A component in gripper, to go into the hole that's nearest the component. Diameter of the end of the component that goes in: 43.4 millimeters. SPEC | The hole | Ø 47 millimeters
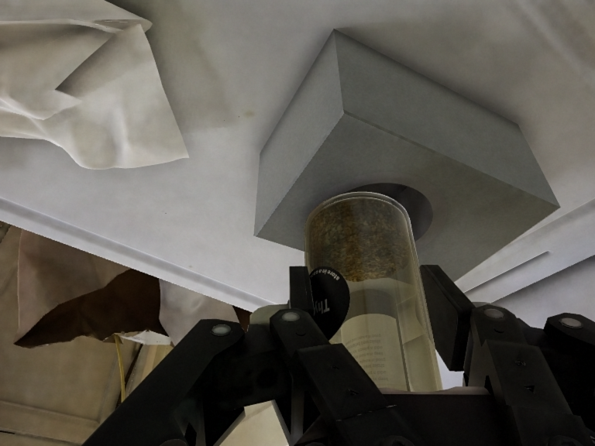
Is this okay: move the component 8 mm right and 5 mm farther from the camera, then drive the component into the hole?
Not yet. Tilt the component's tail end 4.2° closer to the camera, pivoting on its leading end. Then make that move, and push it straight in.
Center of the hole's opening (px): (376,222)
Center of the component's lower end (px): (355,219)
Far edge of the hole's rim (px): (379,254)
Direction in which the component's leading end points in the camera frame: [-0.01, -0.81, 0.59]
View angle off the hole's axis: 50.3°
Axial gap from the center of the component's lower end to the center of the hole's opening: 2 mm
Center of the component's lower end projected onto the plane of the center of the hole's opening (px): (355,217)
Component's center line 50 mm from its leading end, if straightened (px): (368,329)
